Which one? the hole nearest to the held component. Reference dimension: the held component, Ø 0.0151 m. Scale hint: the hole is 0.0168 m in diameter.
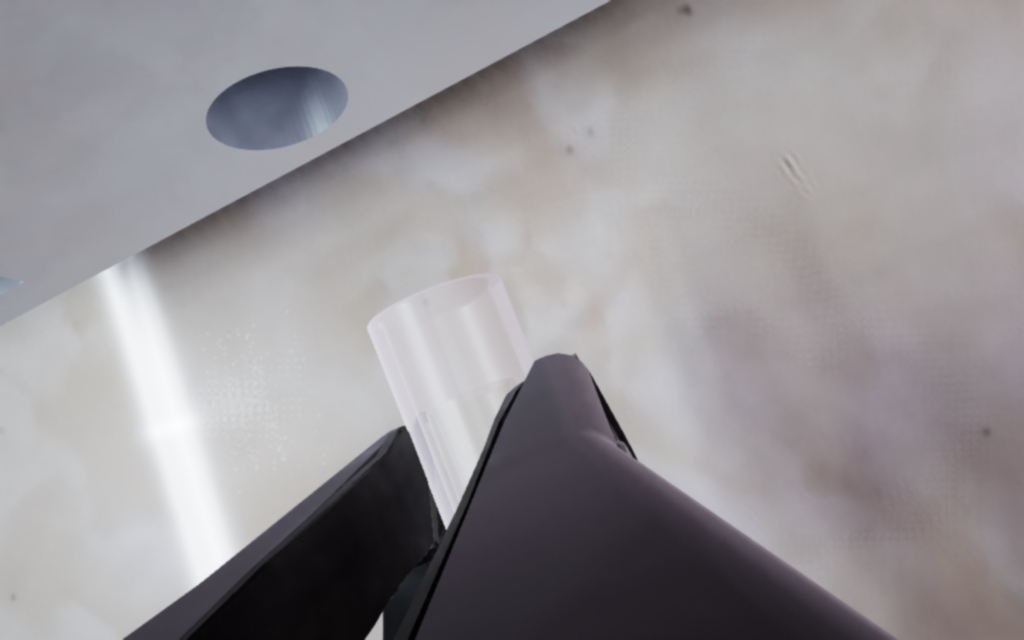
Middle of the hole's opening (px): [279, 111]
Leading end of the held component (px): [434, 302]
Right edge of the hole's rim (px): [347, 90]
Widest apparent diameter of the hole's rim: 145 px
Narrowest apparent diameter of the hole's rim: 78 px
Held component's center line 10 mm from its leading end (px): [468, 390]
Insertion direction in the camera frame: [-0.35, -0.91, 0.23]
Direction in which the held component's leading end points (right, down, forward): [-0.37, -0.91, 0.16]
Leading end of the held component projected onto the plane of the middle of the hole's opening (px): [348, 68]
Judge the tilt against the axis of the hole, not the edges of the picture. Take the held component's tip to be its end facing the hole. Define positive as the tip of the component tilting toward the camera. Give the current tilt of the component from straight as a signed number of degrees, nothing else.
4
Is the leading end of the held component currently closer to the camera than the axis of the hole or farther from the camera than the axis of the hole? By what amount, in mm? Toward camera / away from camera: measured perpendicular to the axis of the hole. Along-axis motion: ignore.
4.2 mm closer
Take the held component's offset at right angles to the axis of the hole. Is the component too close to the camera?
Yes.
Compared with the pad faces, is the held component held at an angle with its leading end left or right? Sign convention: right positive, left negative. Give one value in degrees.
0
